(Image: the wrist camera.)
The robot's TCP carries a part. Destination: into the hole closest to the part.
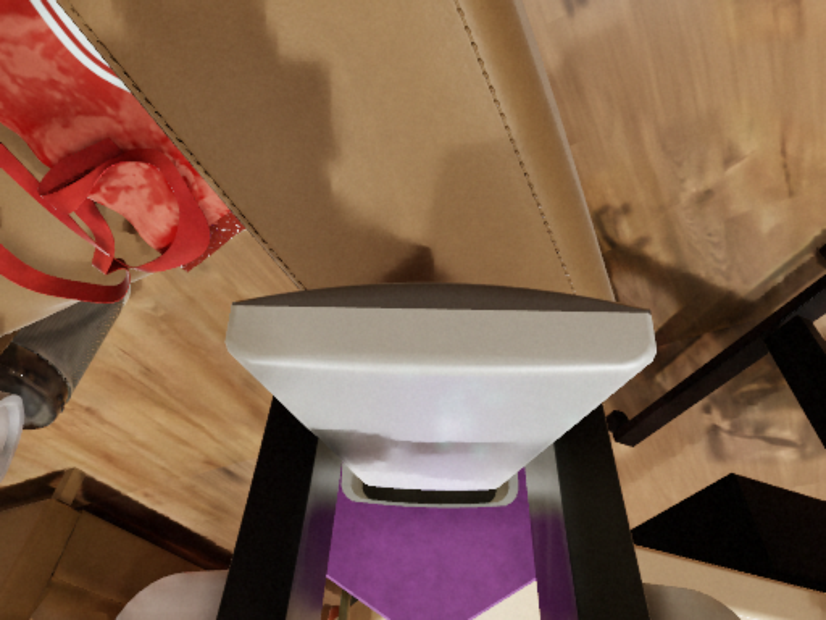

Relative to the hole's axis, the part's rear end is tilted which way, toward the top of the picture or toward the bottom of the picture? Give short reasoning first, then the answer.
Leading end at (431, 472)
50 mm back along its center line: (433, 430)
If it were straight, that would be at (433, 450)
The difference has a component of 19.4 px toward the top of the picture
At about 7.13 px/mm, that's 19.4 / 7.13 = 2.7 mm
Its rear end leans asin(2.7 / 50) = 3° that way, so its leading end points toward the bottom of the picture
Answer: Up
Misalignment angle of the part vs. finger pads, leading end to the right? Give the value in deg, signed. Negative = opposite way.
1
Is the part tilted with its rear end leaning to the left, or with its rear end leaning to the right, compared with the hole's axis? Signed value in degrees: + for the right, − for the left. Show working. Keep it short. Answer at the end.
Leading end at (431, 472)
50 mm back along its center line: (433, 430)
If it were straight, that would be at (433, 450)
The difference has a component of 0.4 px to the left
At about 6.98 px/mm, that's 0.4 / 6.98 = 0.1 mm
Its rear end leans asin(0.1 / 50) = 0° that way
Answer: 0
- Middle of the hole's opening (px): (429, 475)
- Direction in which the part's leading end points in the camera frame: [0.03, 0.39, 0.92]
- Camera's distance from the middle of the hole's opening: 13.6 cm
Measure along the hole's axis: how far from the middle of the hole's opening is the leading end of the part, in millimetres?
Hard to tell from nearly end-on: probably 0 to 12 mm. A look from the side would help.
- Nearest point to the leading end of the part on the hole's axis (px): (429, 474)
